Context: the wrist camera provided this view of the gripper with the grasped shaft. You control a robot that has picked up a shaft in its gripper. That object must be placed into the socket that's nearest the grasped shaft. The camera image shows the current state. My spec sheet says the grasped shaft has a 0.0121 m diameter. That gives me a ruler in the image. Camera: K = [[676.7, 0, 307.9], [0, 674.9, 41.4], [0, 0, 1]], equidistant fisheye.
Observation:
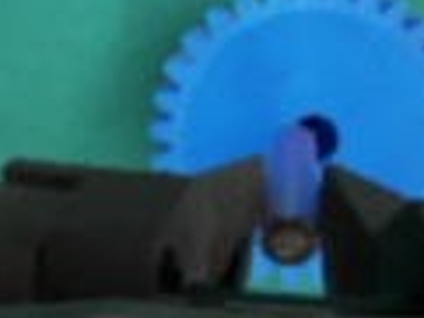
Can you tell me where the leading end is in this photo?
[293, 143]
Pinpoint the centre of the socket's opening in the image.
[313, 139]
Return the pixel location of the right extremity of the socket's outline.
[337, 139]
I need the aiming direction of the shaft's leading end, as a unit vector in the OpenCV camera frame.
[0.00, -0.23, 0.97]
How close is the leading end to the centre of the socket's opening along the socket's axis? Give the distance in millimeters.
Hard to tell when looking along the axis: about 7 to 28 mm. A look from the side would help.
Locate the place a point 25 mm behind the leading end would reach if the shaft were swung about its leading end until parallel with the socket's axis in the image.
[298, 167]
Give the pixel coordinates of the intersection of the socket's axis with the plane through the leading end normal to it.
[317, 151]
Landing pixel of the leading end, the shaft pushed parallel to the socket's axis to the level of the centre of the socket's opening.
[291, 132]
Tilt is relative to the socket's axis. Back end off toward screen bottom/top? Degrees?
Toward screen bottom, 9°
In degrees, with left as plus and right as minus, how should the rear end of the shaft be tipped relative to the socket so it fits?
-4°
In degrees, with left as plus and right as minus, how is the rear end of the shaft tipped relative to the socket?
+4°
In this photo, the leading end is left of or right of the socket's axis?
Left
